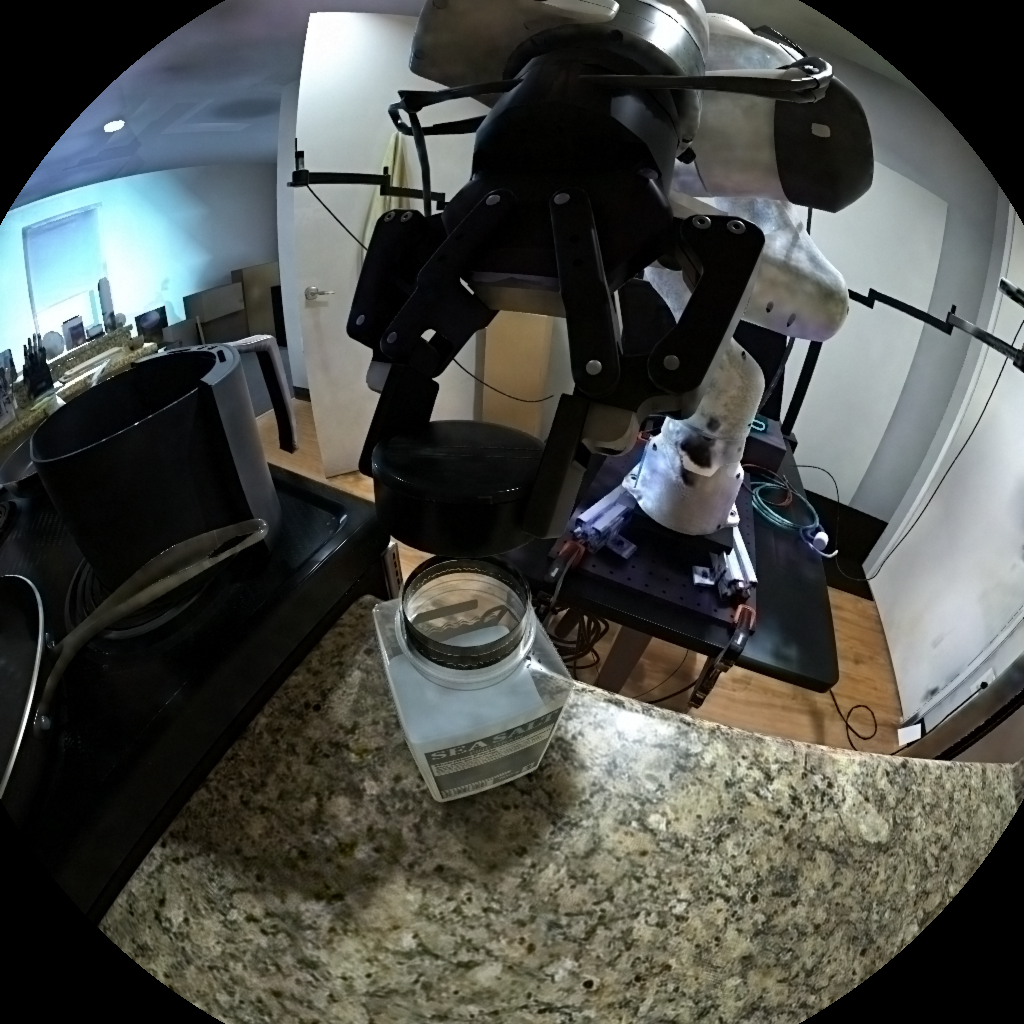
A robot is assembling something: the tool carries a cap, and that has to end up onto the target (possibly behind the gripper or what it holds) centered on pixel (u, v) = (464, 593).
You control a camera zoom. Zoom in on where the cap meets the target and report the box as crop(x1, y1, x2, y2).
crop(290, 380, 600, 690)
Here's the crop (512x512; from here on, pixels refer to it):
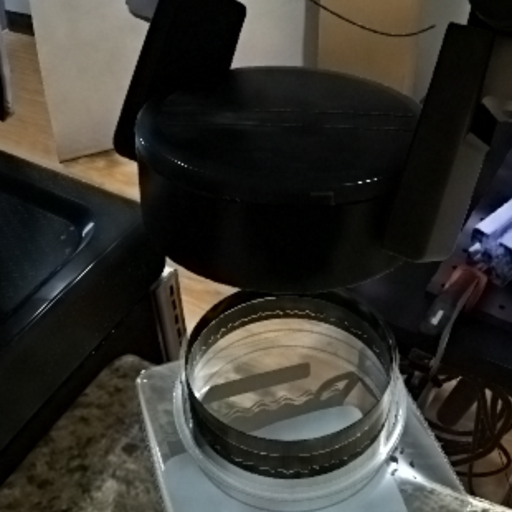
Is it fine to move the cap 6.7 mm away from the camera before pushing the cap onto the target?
Not yet. That move goes the wrong way. Tilt the cap's top 2° left and 6° toward the camera, pivoting on its lower end. Move the cap 6.7 mm toward the camera. Then slide it straight on.
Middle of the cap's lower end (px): (284, 206)
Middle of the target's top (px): (288, 352)
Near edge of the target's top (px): (291, 447)
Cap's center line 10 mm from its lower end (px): (286, 159)
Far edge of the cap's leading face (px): (284, 144)
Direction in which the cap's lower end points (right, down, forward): [-0.10, 0.85, 0.52]
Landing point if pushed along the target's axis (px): (286, 330)
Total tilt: 7°
